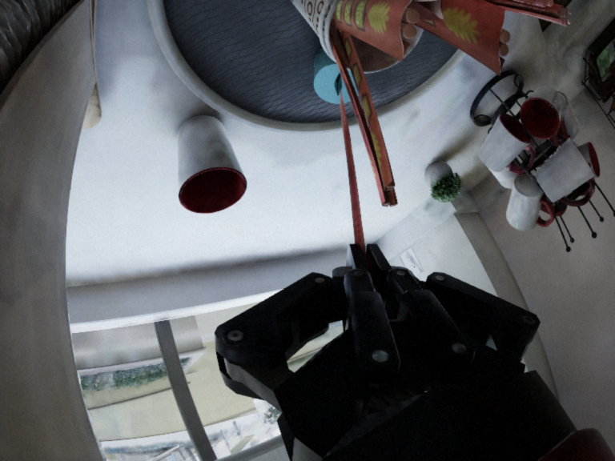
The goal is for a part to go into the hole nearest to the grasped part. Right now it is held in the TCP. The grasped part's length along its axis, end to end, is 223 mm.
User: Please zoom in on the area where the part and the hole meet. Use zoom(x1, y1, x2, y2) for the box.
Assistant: zoom(290, 40, 410, 160)
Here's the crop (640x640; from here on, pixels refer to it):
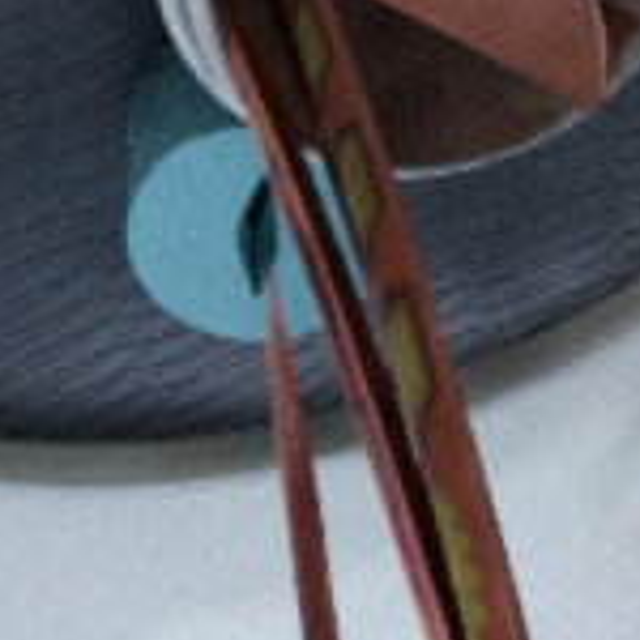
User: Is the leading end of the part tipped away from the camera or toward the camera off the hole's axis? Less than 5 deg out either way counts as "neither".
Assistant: neither
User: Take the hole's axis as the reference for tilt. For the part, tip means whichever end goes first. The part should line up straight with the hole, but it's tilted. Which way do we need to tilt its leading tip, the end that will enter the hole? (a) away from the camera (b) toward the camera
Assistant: b
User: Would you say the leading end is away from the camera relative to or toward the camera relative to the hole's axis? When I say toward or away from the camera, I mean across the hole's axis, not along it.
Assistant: away
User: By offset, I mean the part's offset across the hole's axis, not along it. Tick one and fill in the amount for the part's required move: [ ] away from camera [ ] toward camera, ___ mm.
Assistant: Toward camera, 15.6 mm
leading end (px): (268, 315)
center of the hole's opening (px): (257, 237)
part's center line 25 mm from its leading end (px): (278, 376)
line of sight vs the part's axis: 30 deg
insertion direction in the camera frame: [0.05, -0.87, 0.49]
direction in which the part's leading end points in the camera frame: [0.01, -0.84, 0.55]
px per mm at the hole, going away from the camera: 4.0
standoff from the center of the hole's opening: 7.2 mm
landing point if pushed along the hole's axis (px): (267, 298)
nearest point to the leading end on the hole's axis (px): (259, 254)
